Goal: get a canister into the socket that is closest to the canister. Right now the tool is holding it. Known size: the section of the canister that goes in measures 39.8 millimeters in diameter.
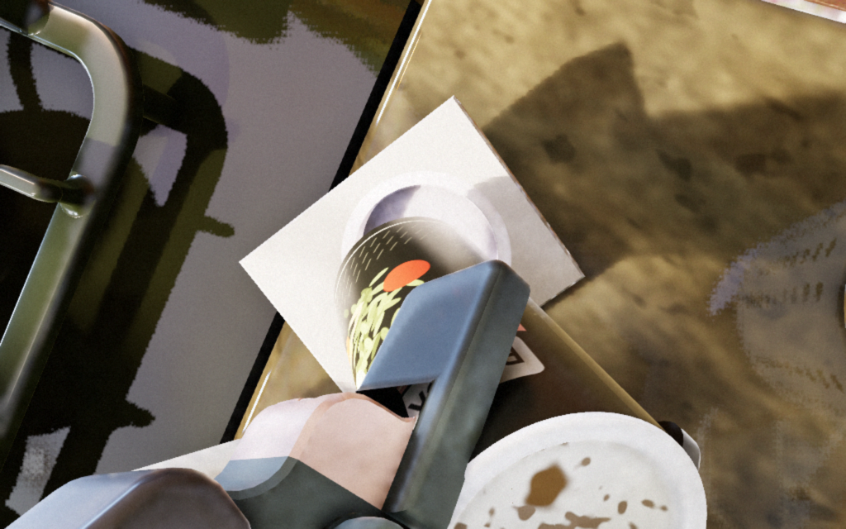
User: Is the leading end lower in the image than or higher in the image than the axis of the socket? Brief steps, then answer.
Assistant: Leading end at x=412, y=292, socket at x=425, y=257
Gap along the axis ≈ 19.1 mm
Pushed straight in, it lands at x=419, y=275
Its miss has a component of 17.5 px down in the image
Scale that way ≈ 3.51 px/mm
Offset = 17.5 / 3.51 = 5.0 mm
So: Lower
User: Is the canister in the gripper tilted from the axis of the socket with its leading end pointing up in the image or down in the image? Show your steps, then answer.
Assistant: Leading end at x=412, y=292
50 mm back along its center line: x=468, y=389
If it were straight, that would be at x=383, y=362
The difference has a component of 30.4 px down in the image
At about 5.24 px/mm, that's 30.4 / 5.24 = 5.8 mm
Its rear end leans asin(5.8 / 50) = 7° that way, so its leading end points up in the image
So: Up
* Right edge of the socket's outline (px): x=499, y=259
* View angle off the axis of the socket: 12°
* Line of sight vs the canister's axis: 24°
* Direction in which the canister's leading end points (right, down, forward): [-0.22, -0.32, 0.92]
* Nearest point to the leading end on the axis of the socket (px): x=419, y=273
